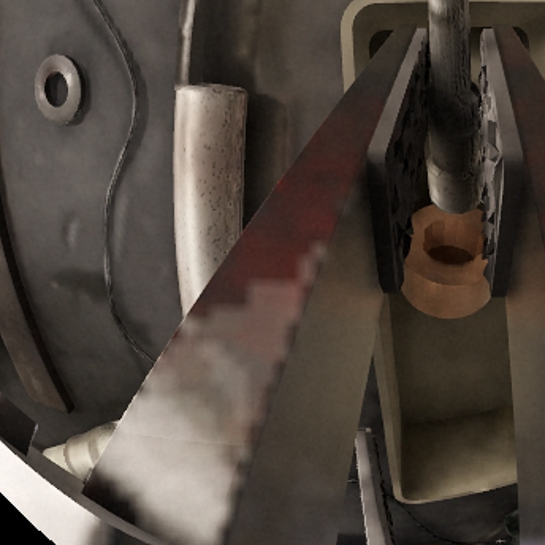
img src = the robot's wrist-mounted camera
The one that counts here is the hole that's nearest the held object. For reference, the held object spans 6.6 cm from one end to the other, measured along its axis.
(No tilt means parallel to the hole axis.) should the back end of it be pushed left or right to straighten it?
right
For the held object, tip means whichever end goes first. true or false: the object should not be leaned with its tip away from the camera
true
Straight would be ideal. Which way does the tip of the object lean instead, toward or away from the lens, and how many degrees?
Away from the lens, 7°
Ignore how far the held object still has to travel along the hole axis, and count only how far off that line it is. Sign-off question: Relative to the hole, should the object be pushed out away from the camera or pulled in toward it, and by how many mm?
In toward the camera, 3.2 mm
